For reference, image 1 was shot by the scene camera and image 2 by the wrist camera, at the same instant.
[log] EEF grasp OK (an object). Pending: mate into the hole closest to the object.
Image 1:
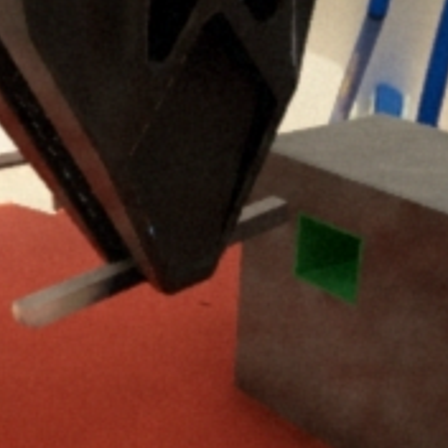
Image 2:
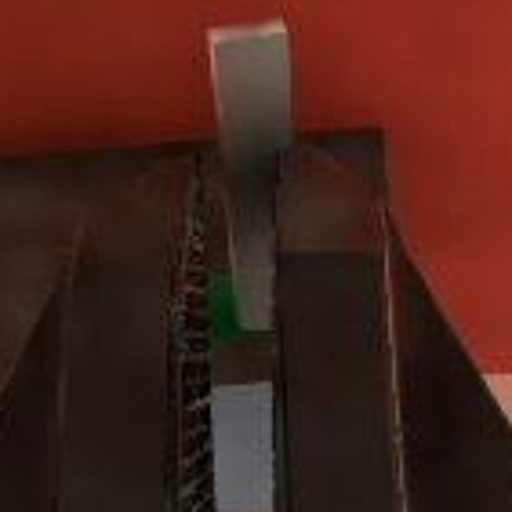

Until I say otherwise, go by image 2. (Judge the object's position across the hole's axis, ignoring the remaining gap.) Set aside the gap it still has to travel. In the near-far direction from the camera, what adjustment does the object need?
Move it farther from the camera.

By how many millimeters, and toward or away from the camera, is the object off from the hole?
4.8 mm toward the camera.

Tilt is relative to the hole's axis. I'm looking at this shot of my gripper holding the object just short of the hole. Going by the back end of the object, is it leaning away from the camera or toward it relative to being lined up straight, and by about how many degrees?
Away from the camera, 9°

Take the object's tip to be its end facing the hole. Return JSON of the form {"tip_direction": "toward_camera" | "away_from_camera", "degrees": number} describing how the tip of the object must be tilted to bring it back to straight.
{"tip_direction": "away_from_camera", "degrees": 9}

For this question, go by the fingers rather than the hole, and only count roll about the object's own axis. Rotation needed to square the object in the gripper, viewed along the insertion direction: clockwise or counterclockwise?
Clockwise

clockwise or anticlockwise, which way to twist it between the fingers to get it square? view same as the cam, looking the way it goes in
clockwise

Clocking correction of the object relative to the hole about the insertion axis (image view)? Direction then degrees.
CW 13 deg

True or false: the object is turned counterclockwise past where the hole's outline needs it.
True

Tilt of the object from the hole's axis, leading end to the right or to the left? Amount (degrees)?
1 degree left

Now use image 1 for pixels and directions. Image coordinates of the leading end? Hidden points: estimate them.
(286, 205)

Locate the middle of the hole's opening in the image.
(326, 257)

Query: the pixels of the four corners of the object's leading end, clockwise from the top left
(272, 195), (297, 196), (301, 215), (276, 214)

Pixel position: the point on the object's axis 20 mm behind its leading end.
(118, 275)

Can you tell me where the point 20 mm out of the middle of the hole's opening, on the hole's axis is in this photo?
(159, 298)

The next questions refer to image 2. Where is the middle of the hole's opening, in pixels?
(224, 307)

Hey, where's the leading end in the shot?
(272, 329)

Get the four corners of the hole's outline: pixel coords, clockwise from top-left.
(166, 284), (278, 274), (282, 331), (168, 341)

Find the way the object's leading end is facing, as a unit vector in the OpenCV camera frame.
[0.02, 0.85, 0.52]

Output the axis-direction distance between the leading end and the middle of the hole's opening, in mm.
2.5

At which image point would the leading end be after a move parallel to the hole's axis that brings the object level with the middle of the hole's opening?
(274, 347)

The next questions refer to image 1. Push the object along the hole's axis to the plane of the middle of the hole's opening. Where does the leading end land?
(306, 201)

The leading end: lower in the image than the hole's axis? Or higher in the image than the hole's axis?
Higher

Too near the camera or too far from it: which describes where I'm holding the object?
Too far from it.

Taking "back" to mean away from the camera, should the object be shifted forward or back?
forward
